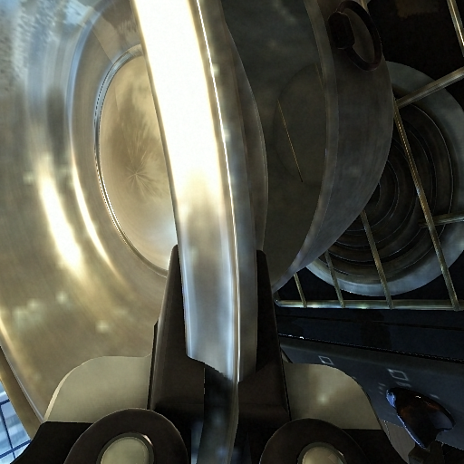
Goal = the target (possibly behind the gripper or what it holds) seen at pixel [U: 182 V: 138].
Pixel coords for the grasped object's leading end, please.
x=154, y=171
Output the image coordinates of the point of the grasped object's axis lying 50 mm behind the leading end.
x=50, y=185
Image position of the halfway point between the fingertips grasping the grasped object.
x=215, y=283
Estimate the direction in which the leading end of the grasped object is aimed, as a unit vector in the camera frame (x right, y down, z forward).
[0.67, -0.24, 0.70]
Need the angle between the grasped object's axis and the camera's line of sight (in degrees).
56°
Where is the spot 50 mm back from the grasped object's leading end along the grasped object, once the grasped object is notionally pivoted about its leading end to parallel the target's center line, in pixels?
x=44, y=185
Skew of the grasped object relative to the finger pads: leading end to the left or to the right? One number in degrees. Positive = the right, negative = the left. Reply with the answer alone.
45
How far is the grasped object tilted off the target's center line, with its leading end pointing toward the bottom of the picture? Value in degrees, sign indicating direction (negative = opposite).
0
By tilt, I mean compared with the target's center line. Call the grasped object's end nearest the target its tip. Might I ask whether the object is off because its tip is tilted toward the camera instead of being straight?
No
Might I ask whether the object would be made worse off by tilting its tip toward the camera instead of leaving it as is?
No
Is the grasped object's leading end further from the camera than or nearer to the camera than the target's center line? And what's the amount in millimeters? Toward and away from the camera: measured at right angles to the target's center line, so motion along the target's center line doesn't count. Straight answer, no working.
nearer, 10.6 mm
